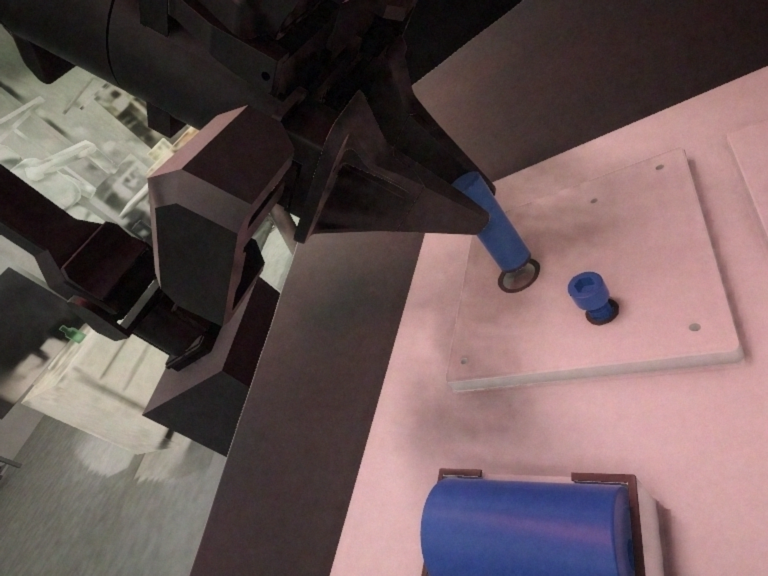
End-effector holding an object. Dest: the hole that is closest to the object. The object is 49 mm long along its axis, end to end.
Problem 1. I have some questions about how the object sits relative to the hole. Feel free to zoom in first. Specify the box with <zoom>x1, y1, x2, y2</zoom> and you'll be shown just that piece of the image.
<zoom>420, 170, 610, 360</zoom>
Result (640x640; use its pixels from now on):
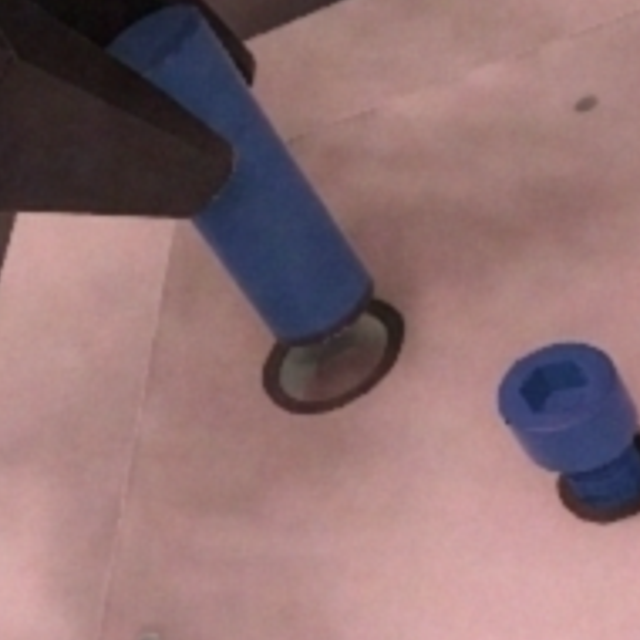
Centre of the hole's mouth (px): (330, 355)
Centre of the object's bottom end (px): (322, 307)
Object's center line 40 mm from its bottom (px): (181, 99)
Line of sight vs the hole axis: 48.7 degrees
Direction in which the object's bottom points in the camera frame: [0.60, 0.65, 0.46]
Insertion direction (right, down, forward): [0.61, 0.60, 0.52]
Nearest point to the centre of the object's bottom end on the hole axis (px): (302, 316)
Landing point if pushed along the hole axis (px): (350, 346)
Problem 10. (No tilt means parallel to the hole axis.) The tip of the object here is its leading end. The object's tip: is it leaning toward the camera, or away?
toward
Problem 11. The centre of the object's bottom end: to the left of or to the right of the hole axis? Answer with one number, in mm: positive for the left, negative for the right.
-3.0
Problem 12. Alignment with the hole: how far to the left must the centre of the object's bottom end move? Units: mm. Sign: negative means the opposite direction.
3.0
